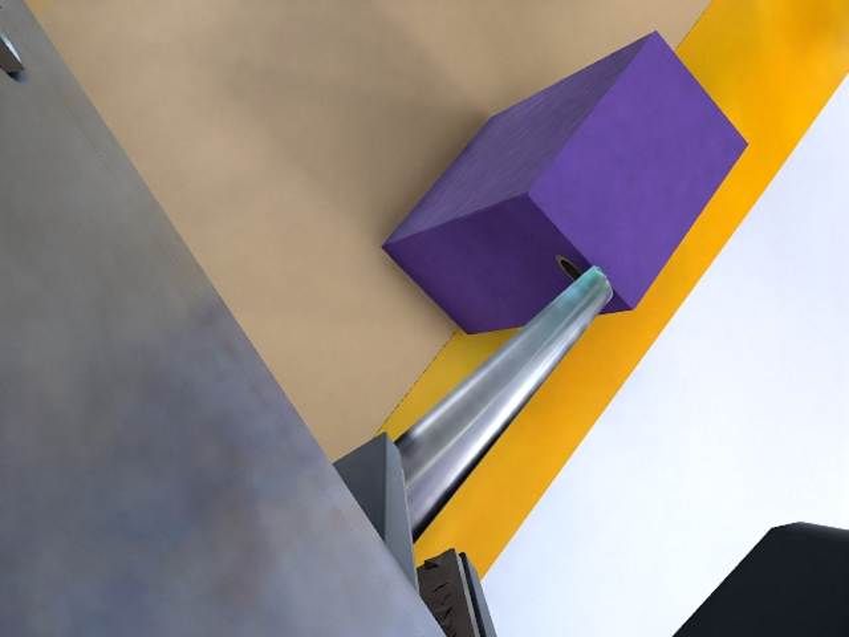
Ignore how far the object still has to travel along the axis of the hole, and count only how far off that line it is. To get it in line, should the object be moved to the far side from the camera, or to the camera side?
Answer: To the far side from the camera, 8.4 mm.

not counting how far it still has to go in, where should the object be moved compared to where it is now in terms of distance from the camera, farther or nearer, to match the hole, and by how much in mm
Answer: farther, 8.4 mm

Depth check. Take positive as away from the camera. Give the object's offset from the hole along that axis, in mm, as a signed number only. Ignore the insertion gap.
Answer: -8.4

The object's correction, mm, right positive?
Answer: -4.2 mm

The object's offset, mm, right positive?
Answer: 4.2 mm

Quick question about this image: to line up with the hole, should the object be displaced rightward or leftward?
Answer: It should be displaced leftward.

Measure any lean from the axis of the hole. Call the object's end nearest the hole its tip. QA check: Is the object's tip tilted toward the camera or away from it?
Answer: The tip is tilted 19° away from the camera.
